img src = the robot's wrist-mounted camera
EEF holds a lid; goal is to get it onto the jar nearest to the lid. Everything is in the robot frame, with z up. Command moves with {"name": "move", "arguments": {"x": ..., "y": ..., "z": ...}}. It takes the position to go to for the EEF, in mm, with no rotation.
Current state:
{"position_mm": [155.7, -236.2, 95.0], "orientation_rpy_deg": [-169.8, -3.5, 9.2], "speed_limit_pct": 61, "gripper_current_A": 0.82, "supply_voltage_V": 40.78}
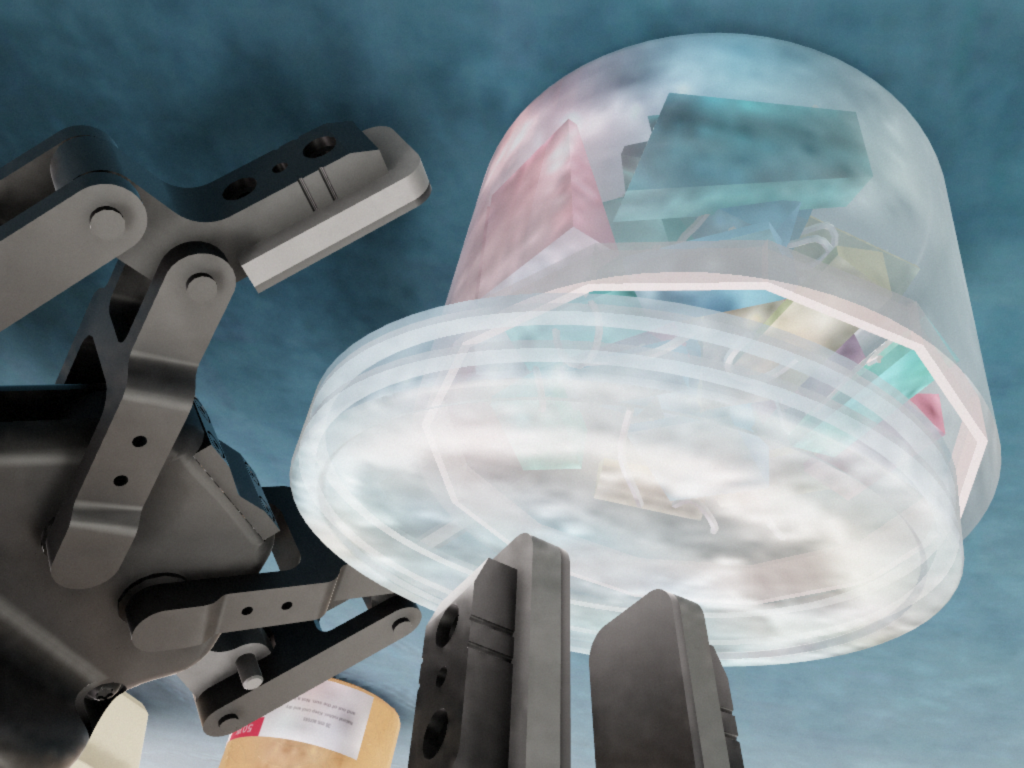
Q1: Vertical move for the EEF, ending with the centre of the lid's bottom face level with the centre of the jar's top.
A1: {"name": "move", "arguments": {"x": 155.7, "y": -236.2, "z": 86.1}}
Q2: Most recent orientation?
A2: [-169.8, -3.5, 9.2]
